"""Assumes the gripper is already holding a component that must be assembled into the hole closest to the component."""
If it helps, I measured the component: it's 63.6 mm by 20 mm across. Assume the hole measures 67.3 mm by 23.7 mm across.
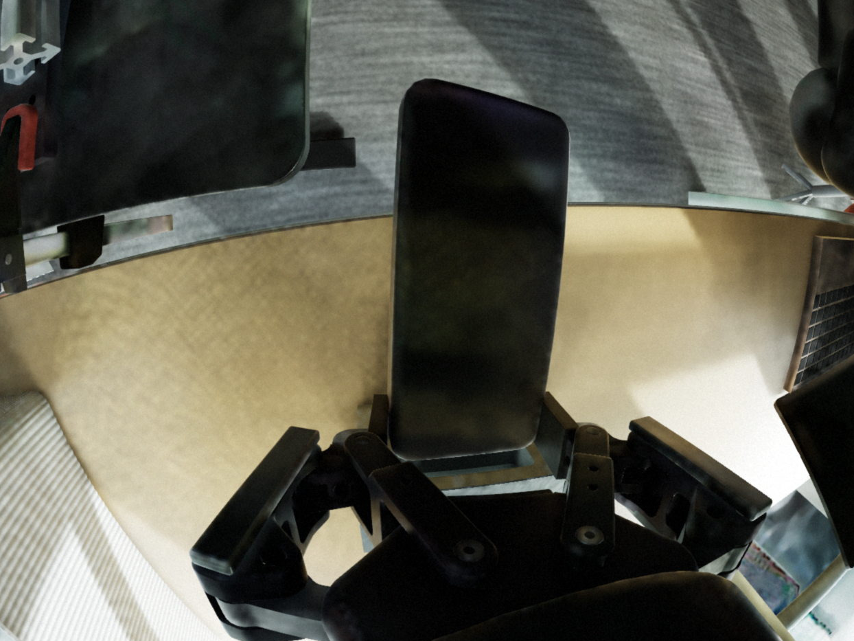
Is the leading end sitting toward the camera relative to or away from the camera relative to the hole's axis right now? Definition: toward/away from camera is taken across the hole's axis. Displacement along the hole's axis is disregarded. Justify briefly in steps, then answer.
Leading end at (460,444), hole at (463,457)
Gap along the axis ≈ 17.7 mm
Pushed straight in, it lands at (458,474)
Its miss has a component of 17.3 px toward the camera
Scale that way ≈ 1.33 px/mm
Offset = 17.3 / 1.33 = 13.0 mm
So: toward
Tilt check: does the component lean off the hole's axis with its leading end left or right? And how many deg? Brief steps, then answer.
Leading end at (460,444)
50 mm back along its center line: (470,338)
If it were straight, that would be at (467,338)
The difference has a component of 3.2 px right
At about 2.62 px/mm, that's 3.2 / 2.62 = 1.2 mm
Its tail end leans asin(1.2 / 50) = 1° that way, so its leading end points left
So: left, 1°
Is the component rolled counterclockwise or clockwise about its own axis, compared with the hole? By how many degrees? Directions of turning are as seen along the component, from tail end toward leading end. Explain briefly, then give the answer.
Across its leading end, its midline runs from (398,449) to (518,439)
Matched to the hole, that would run from (398,448) to (518,439)
So it's rolled about 1° counterclockwise
So: counterclockwise, 1°
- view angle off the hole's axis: 51°
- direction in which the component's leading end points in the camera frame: [-0.04, 0.94, 0.33]
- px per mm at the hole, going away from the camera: 1.3
